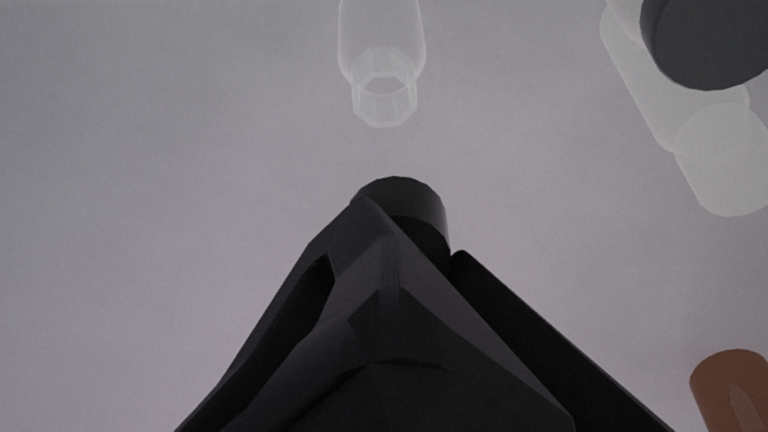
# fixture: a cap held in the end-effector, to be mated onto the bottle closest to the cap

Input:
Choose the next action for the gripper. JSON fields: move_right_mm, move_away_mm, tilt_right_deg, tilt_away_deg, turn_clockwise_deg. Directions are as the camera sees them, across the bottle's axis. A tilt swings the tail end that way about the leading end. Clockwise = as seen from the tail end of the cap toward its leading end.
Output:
{"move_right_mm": -0.5, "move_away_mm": -8.1, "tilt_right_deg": 1, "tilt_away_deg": 6, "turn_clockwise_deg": 0}
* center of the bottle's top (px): (385, 100)
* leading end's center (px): (395, 219)
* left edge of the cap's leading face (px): (345, 222)
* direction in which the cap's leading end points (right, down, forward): [-0.01, -0.54, 0.84]
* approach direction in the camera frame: [-0.03, -0.62, 0.78]
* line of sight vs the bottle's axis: 30°
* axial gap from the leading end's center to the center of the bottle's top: 29.0 mm
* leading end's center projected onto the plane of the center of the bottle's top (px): (389, 133)
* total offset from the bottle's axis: 8.1 mm
